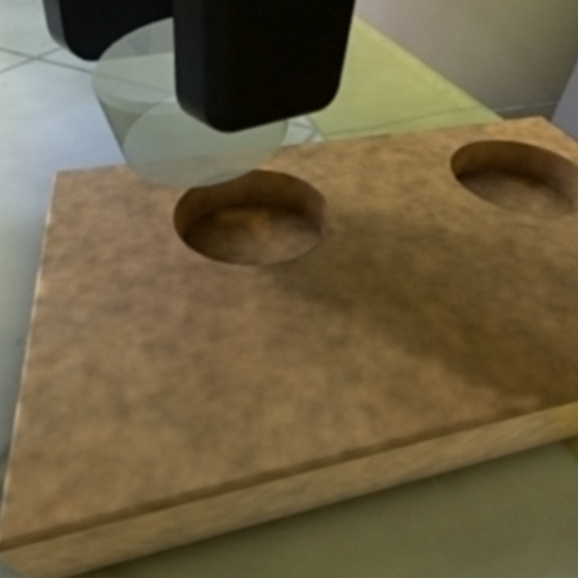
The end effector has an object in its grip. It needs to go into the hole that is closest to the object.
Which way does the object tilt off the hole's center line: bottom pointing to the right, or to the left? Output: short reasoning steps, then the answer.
Bottom at (205, 131)
10 mm back along its center line: (189, 73)
If it were straight, that would be at (198, 68)
The difference has a component of 9.5 px to the left
At about 6.91 px/mm, that's 9.5 / 6.91 = 1.4 mm
Its top leans asin(1.4 / 10) = 8° that way, so its bottom points to the right
=> Right

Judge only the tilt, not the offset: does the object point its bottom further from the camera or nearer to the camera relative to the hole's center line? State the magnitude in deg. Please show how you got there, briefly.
Bottom at (205, 131)
10 mm back along its center line: (189, 73)
If it were straight, that would be at (198, 68)
The difference has a component of 2.9 px nearer to the camera
At about 2.66 px/mm, that's 2.9 / 2.66 = 1.1 mm
Its top leans asin(1.1 / 10) = 6° that way, so its bottom points further from the camera
=> 6° further

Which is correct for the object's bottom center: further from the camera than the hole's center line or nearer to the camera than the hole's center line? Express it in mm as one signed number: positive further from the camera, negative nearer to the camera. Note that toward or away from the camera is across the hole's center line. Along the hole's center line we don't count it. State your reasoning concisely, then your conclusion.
Bottom at (205, 131), hole at (252, 211)
Gap along the axis ≈ 13.2 mm
Pushed straight in, it lands at (212, 198)
Its miss has a component of 15.2 px further from the camera
Scale that way ≈ 3.32 px/mm
Offset = 15.2 / 3.32 = 4.6 mm
=> 4.6
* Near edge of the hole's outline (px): (259, 265)
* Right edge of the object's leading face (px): (287, 118)
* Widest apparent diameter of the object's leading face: 167 px
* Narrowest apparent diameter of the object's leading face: 96 px
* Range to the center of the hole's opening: 8.3 cm
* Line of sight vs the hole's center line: 53°
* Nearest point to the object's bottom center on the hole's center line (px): (250, 143)
